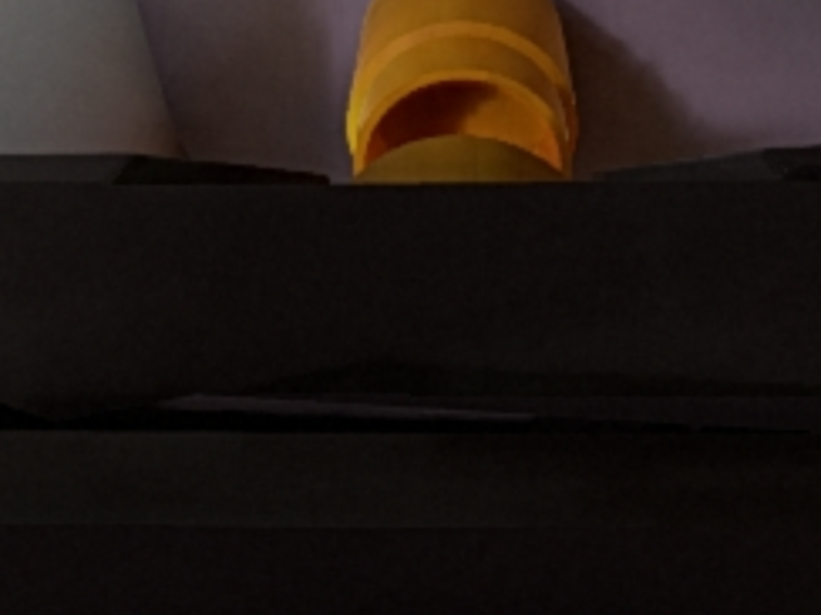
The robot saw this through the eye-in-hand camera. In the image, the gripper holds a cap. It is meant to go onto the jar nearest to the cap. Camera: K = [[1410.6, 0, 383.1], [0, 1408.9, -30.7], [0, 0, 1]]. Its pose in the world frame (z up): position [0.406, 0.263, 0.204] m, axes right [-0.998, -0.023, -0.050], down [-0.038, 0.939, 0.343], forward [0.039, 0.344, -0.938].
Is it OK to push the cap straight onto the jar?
Not yet. Tilt the cap's rear end 2.3° further from the camera, pivoting on its leading end. Then push it straight on.
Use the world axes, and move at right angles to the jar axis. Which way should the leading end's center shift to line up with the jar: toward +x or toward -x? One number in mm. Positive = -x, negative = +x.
+0.1
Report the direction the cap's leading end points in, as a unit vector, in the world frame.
[0.00, 0.04, -1.00]
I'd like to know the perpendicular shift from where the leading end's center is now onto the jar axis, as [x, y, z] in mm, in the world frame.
[-0.1, -0.4, 0.0]
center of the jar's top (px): [461, 168]
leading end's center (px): [460, 266]
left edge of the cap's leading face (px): [318, 264]
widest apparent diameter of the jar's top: 218 px
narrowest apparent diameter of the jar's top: 192 px
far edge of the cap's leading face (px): [461, 389]
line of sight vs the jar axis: 28.1°
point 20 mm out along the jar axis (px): [462, 264]
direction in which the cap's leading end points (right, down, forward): [0.05, -0.31, 0.95]
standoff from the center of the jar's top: 19.8 mm
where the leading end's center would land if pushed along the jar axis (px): [460, 171]
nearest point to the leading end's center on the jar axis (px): [462, 263]
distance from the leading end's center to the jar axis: 0.4 mm
